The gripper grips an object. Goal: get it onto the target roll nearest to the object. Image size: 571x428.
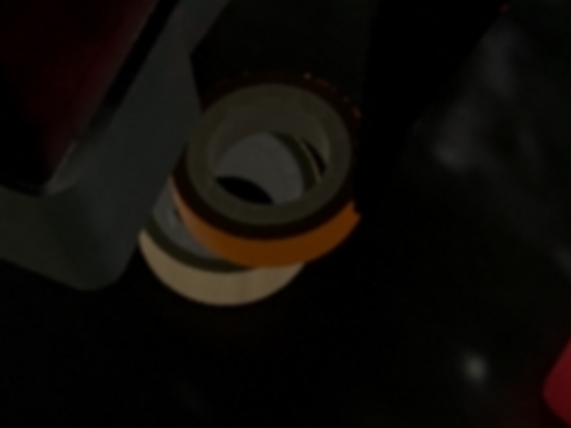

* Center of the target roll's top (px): (226, 188)
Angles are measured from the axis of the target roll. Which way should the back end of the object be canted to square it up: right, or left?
It should be canted right.
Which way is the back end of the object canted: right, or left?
It's canted left.
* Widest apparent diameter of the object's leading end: 193 px
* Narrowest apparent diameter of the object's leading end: 167 px
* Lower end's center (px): (271, 180)
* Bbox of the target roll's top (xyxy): [131, 108, 319, 275]
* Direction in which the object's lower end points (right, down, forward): [0.22, 0.53, 0.82]
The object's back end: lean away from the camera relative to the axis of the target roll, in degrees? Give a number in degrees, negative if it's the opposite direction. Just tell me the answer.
+2
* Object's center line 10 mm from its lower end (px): (268, 156)
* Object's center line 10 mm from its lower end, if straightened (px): (272, 157)
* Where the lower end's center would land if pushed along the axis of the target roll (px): (270, 187)
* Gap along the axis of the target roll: 3 mm
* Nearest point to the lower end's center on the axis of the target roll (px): (225, 181)
